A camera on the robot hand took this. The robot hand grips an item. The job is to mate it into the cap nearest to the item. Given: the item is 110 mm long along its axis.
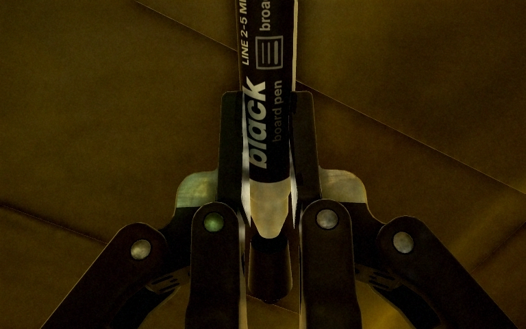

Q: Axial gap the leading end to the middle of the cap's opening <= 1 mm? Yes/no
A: No
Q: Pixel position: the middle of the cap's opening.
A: x=269, y=241
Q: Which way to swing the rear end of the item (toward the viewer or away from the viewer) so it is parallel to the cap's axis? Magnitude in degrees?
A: Away, 1 degree
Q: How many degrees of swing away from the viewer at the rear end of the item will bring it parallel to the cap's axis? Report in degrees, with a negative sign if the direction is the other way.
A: +1
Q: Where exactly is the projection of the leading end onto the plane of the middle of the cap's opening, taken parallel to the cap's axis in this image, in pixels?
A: x=269, y=245
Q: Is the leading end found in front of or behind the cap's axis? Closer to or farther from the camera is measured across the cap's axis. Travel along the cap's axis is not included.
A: In front
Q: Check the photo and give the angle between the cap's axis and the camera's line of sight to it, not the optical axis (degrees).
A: 50 degrees
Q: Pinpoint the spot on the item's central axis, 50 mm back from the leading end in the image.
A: x=267, y=114
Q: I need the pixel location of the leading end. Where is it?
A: x=269, y=231
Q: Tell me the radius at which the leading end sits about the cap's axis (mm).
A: 2.4 mm
